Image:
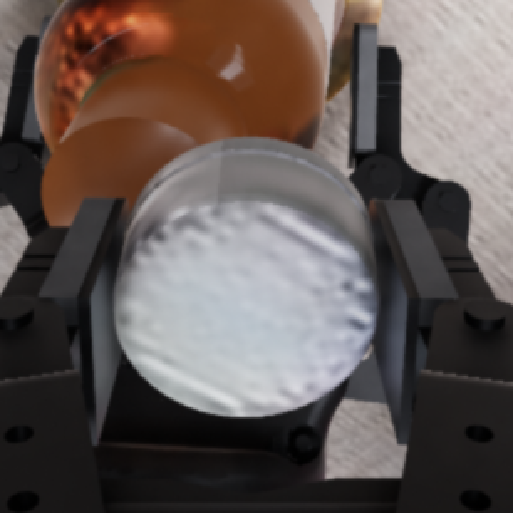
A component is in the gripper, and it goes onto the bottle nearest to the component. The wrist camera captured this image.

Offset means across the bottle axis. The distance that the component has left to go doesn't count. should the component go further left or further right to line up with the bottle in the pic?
further left

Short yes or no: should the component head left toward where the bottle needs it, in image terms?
Yes

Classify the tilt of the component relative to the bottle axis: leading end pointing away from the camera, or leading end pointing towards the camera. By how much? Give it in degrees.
away, 3.3°

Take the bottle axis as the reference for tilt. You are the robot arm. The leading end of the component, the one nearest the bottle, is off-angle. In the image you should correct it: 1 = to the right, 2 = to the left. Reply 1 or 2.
1
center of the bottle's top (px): (136, 203)
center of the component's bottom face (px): (249, 247)
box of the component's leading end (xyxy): [125, 136, 372, 347]
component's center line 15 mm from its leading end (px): (249, 300)
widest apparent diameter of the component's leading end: 247 px
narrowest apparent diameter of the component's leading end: 210 px
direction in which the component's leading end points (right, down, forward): [-0.03, -0.43, 0.90]
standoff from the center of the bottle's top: 11.9 mm
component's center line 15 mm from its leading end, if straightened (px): (241, 303)
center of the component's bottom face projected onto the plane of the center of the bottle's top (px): (255, 209)
